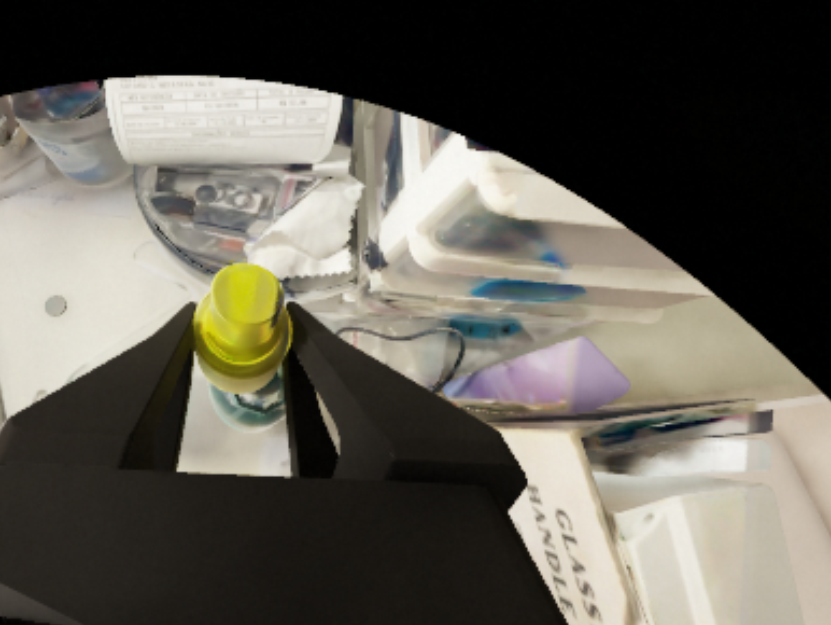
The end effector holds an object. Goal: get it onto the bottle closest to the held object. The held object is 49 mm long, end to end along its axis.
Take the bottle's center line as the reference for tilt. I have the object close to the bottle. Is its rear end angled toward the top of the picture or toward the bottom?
Top
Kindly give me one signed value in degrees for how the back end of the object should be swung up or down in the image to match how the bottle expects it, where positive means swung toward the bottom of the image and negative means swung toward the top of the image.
+6°
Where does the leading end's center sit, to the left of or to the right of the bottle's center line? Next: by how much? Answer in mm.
Left, 8.4 mm
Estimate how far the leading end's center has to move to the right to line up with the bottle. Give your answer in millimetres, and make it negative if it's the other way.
8.4
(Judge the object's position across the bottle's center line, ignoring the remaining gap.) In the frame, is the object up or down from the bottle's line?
It's up from the line in the frame.
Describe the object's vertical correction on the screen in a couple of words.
Move it down
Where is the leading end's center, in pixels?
[238, 349]
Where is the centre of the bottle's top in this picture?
[261, 377]
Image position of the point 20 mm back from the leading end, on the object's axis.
[241, 331]
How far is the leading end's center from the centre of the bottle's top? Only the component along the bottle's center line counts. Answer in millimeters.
Unclear from nearly end-on: about 0 to 13 mm. A look from the side would settle it.
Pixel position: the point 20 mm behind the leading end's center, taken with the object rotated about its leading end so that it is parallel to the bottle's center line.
[241, 338]
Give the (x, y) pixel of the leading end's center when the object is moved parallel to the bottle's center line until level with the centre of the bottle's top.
[237, 353]
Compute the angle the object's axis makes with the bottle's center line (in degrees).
6°
